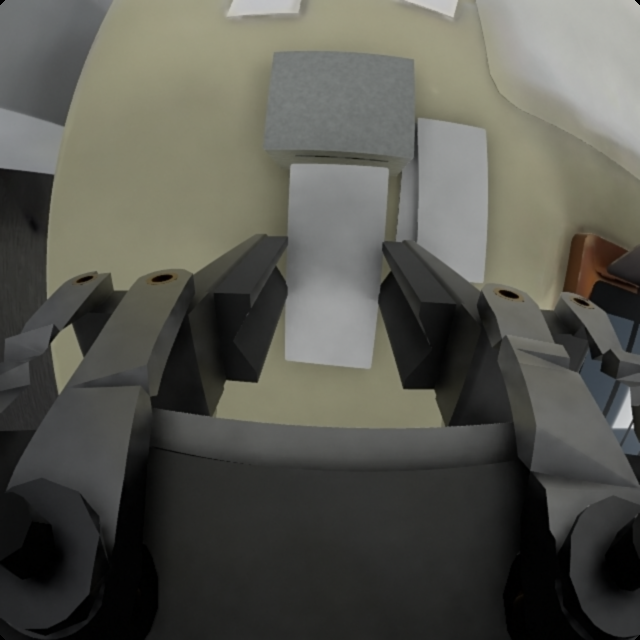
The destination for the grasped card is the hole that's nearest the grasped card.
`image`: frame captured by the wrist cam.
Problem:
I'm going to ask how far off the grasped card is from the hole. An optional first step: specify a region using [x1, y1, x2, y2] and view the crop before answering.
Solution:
[210, 130, 530, 450]
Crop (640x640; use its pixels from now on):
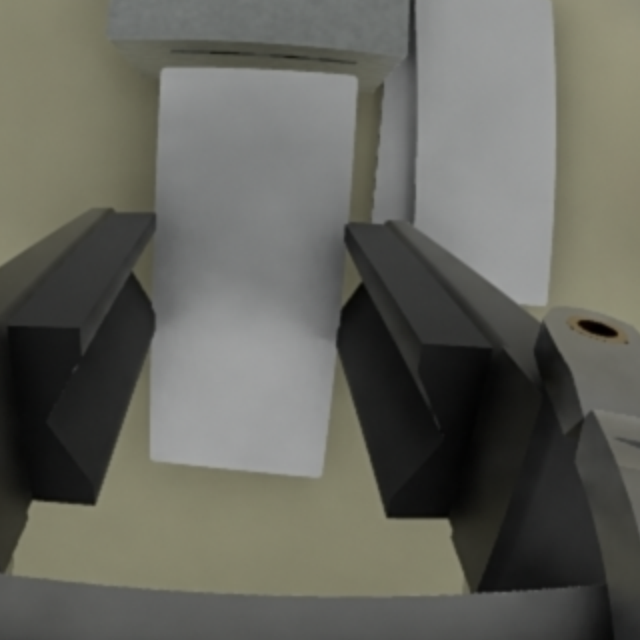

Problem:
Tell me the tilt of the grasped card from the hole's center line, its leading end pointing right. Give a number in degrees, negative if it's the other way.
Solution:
0

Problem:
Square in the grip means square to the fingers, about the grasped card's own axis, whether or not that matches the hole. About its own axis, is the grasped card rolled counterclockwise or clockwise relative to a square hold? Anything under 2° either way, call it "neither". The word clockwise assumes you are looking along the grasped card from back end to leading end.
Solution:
Counterclockwise

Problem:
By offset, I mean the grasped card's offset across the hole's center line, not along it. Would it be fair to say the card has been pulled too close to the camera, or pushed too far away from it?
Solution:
pulled

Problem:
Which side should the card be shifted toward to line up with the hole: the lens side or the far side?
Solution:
the far side

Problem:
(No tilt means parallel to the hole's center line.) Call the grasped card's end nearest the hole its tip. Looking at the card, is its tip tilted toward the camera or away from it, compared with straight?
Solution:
toward

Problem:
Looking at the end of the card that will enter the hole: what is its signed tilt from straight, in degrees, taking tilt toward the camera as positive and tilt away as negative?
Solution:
3°

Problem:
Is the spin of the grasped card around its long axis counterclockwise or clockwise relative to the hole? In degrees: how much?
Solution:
Counterclockwise, 4°
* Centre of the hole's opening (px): [263, 55]
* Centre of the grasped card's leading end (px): [258, 69]
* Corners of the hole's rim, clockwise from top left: [168, 49], [358, 62], [357, 64], [170, 52]
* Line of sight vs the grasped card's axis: 79°
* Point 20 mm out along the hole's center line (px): [257, 158]
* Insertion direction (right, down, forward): [0.06, -0.96, -0.26]
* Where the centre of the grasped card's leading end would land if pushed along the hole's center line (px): [260, 44]
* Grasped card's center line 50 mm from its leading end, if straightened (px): [240, 351]
